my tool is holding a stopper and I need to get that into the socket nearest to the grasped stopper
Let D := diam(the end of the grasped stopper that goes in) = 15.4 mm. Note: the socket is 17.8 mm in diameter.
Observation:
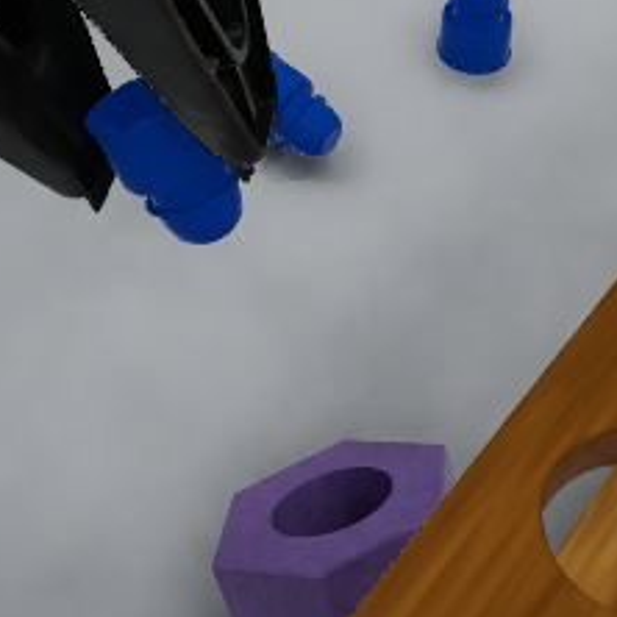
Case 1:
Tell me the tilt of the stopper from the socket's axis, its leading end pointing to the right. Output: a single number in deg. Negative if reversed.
6
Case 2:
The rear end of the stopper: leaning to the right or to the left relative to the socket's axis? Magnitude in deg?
left, 6 deg
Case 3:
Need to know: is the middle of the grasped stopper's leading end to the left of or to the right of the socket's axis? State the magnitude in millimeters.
left, 2.8 mm
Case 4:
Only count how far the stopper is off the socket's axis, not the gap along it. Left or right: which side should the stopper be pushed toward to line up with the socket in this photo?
right
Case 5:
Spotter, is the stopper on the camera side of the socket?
No
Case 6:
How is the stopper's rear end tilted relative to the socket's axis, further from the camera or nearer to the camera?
nearer
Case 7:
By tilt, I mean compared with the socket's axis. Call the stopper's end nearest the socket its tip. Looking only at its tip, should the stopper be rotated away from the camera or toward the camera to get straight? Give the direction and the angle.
Toward the camera, 11°
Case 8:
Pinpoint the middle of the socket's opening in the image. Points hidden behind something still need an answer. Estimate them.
[332, 500]
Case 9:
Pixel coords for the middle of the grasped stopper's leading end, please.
[213, 230]
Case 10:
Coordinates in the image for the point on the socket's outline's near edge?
[342, 529]
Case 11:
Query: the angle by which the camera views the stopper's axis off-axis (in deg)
64 deg
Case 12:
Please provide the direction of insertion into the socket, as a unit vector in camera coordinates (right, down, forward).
[0.24, 0.88, 0.40]
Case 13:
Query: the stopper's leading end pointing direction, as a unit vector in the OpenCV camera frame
[0.27, 0.77, 0.57]
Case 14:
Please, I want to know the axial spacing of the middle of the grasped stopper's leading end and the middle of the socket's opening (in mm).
41.3 mm
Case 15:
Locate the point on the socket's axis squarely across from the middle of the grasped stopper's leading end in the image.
[237, 232]
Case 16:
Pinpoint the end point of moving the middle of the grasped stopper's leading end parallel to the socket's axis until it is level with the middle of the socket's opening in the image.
[308, 494]
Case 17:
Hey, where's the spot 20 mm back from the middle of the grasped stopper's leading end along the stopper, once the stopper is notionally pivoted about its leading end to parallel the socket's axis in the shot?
[160, 84]
